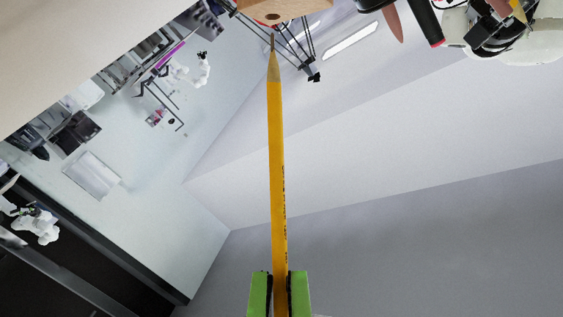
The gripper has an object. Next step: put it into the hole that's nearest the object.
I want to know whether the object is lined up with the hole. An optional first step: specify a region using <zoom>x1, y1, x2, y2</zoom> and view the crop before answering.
<zoom>210, 0, 320, 110</zoom>
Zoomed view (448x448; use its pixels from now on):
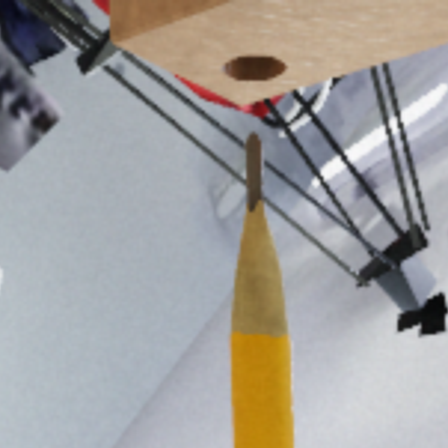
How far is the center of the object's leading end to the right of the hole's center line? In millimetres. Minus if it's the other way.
-0.4
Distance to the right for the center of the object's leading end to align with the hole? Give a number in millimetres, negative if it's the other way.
0.4
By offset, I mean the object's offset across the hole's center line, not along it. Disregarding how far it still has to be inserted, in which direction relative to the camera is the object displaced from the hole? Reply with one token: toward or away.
toward
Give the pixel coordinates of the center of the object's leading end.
(253, 133)
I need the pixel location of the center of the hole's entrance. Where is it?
(254, 68)
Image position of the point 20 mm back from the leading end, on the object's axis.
(258, 292)
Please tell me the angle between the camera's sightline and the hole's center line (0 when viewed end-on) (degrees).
68
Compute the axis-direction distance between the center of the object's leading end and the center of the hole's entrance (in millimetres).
8.5
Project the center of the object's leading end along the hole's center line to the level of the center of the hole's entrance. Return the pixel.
(251, 63)
